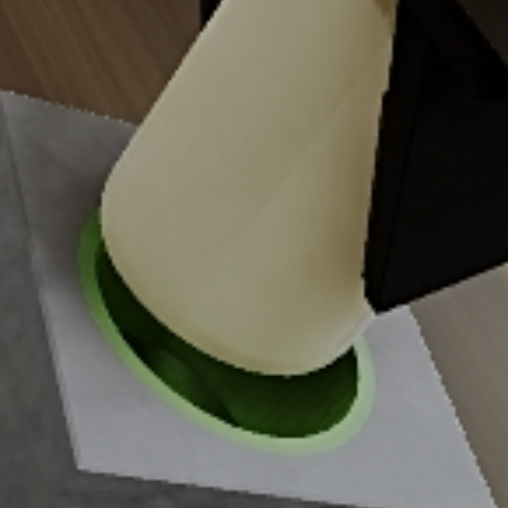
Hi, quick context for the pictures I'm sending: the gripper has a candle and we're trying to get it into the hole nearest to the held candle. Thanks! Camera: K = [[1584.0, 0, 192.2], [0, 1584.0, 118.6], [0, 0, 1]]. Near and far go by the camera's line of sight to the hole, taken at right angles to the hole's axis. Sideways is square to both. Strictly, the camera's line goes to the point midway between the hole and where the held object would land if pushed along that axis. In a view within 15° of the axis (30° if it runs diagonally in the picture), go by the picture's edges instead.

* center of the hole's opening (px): [230, 313]
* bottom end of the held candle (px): [224, 265]
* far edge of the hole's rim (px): [279, 247]
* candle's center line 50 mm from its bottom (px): [380, 54]
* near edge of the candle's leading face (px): [169, 335]
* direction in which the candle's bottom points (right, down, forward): [-0.48, 0.71, 0.52]
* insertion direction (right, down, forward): [-0.49, 0.70, 0.51]
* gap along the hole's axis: 2 mm
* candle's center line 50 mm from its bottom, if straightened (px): [384, 56]
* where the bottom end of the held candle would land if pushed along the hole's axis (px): [219, 272]
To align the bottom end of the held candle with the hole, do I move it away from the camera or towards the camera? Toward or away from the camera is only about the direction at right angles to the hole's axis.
towards
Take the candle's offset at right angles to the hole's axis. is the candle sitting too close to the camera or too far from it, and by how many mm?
too far from the camera, 7 mm
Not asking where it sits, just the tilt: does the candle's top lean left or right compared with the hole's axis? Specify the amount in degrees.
left, 1°
